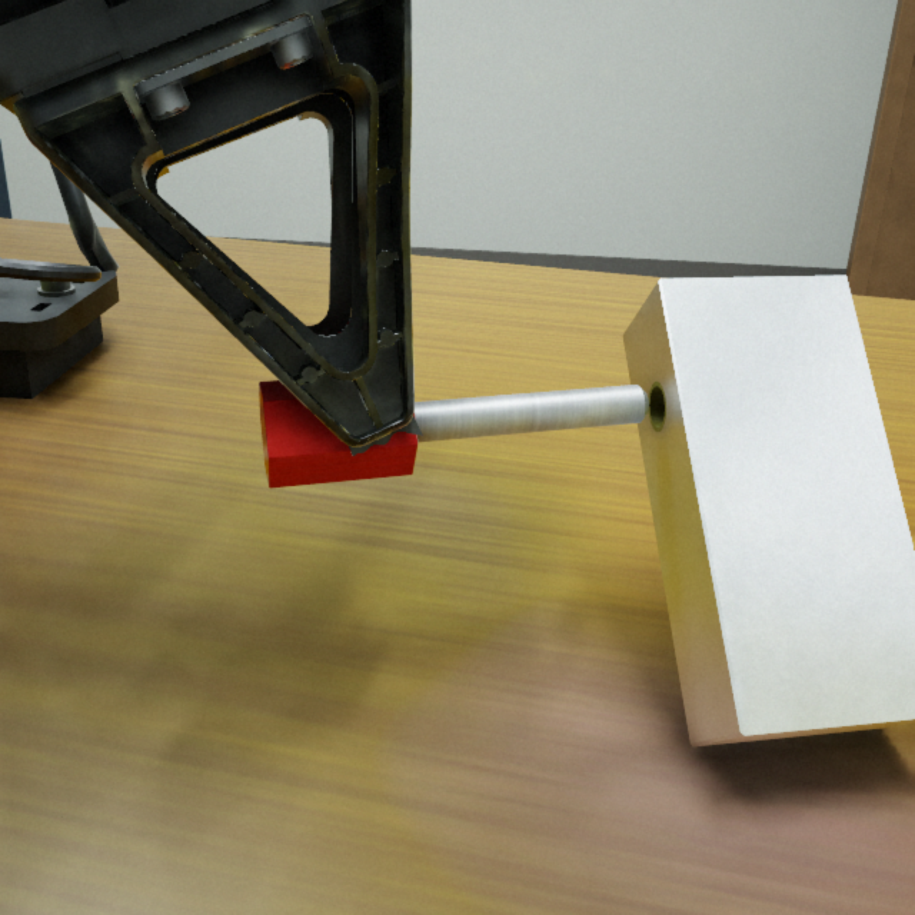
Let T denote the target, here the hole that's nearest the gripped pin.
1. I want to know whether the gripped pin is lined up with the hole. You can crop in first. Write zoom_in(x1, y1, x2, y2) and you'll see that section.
zoom_in(480, 280, 700, 500)
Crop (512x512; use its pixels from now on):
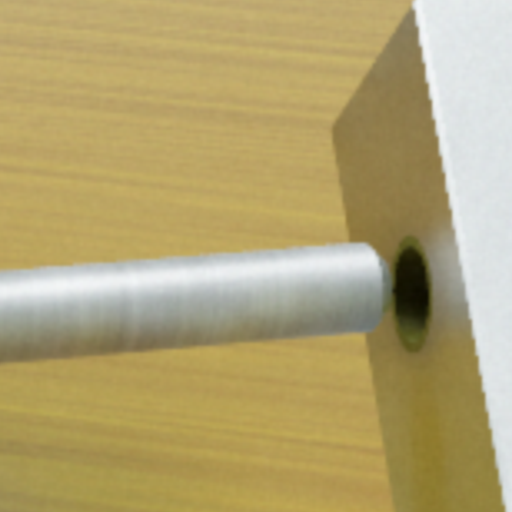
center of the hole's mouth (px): [411, 294]
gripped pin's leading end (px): [380, 286]
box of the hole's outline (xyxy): [394, 246, 428, 342]
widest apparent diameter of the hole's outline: 97 px
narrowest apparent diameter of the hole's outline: 35 px
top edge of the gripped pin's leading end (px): [377, 241]
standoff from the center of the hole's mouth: 2.8 mm
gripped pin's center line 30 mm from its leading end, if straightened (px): [52, 299]
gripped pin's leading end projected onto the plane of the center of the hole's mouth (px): [410, 285]
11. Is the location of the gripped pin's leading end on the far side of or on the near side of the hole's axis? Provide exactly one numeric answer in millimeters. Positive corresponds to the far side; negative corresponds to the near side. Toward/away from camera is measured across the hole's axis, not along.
0.0
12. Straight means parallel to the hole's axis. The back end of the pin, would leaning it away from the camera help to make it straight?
Yes
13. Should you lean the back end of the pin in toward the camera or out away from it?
away
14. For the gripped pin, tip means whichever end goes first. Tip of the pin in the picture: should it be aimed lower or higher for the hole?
lower
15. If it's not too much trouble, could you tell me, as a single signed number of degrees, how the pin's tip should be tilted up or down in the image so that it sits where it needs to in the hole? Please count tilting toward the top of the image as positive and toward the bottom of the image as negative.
-2°
